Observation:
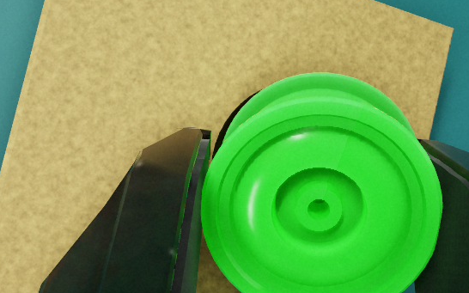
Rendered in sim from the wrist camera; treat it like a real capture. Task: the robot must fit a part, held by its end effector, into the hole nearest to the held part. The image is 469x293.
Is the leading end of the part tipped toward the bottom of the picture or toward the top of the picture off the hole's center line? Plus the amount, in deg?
18° up
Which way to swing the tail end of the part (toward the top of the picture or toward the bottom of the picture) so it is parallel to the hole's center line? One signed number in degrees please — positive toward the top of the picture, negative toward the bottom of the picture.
18
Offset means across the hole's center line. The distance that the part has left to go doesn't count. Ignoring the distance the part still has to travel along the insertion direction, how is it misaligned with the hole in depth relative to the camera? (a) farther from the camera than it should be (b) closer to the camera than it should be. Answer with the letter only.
b
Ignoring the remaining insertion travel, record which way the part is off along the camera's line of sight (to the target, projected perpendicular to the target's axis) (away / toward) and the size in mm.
Toward, 1.6 mm
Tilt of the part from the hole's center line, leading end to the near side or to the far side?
Far side
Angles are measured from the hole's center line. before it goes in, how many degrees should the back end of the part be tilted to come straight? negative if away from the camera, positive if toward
-23°
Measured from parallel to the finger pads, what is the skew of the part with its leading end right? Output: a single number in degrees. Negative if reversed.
5
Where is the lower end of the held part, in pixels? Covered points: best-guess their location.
x=317, y=171
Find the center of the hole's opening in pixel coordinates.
x=299, y=172
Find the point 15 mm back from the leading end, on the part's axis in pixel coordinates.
x=318, y=202
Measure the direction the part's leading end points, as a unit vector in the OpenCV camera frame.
[0.12, -0.33, 0.94]
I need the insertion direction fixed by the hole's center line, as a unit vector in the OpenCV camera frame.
[-0.26, -0.01, 0.97]
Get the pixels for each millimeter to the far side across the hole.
4.9
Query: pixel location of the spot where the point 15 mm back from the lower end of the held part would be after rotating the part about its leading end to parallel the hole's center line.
x=357, y=170
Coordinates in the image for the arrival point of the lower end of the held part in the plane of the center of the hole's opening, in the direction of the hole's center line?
x=291, y=172
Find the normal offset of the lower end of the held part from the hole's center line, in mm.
1.6
